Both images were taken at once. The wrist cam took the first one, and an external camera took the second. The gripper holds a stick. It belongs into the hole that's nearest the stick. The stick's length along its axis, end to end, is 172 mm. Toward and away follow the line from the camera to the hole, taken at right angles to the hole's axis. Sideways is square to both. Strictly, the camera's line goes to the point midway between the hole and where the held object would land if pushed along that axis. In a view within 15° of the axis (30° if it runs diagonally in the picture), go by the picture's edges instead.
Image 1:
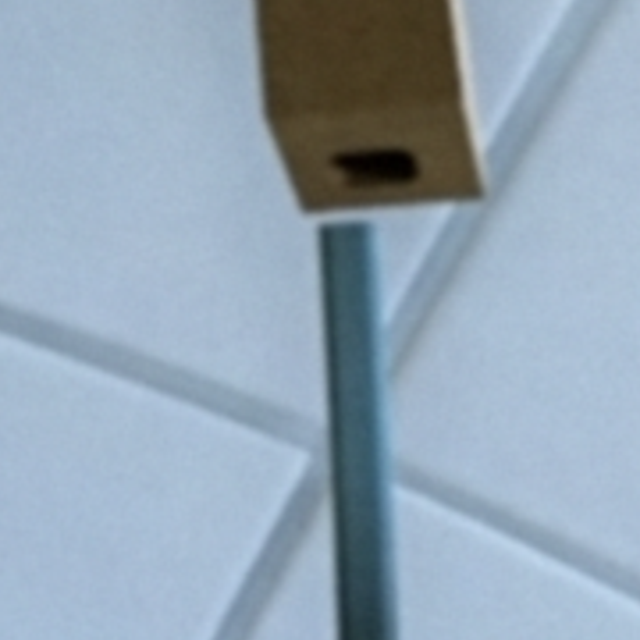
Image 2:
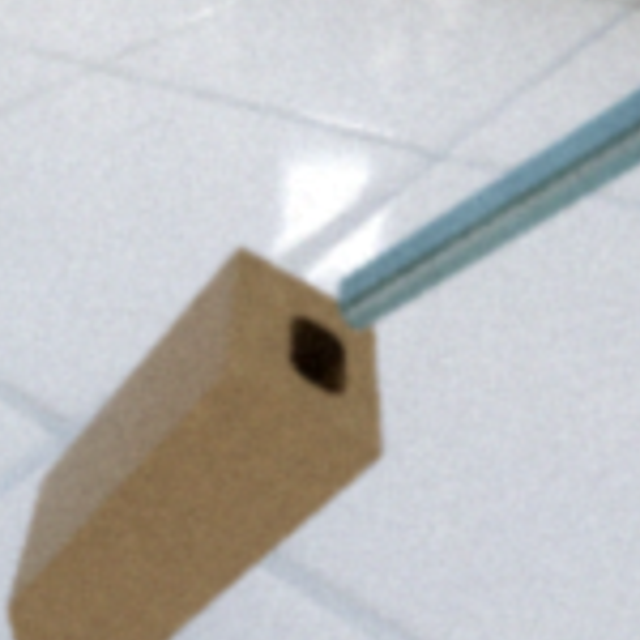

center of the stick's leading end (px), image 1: [347, 227]
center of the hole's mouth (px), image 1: [372, 168]
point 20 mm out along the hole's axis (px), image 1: [390, 380]
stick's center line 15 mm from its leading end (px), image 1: [358, 408]
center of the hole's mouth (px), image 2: [318, 354]
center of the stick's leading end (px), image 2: [350, 304]
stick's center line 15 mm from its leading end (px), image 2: [527, 195]
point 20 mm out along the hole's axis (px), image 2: [491, 182]
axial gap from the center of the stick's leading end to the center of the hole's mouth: 0.70 cm
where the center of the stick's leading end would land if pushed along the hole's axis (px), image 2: [295, 360]
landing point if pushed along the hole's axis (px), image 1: [341, 156]

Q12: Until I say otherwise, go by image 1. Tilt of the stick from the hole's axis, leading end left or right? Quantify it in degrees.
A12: right, 1°

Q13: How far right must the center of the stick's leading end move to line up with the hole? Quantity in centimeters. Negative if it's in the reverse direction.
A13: 0.22

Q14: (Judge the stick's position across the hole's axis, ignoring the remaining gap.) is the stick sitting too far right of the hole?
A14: no

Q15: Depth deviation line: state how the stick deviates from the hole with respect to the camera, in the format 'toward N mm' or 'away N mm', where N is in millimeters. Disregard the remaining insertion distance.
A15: toward 1.8 mm

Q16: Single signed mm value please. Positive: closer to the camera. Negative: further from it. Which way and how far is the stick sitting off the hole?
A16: 1.8

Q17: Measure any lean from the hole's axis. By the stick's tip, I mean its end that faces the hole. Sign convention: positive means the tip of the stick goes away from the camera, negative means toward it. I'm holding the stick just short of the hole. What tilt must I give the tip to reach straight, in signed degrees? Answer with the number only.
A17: 12
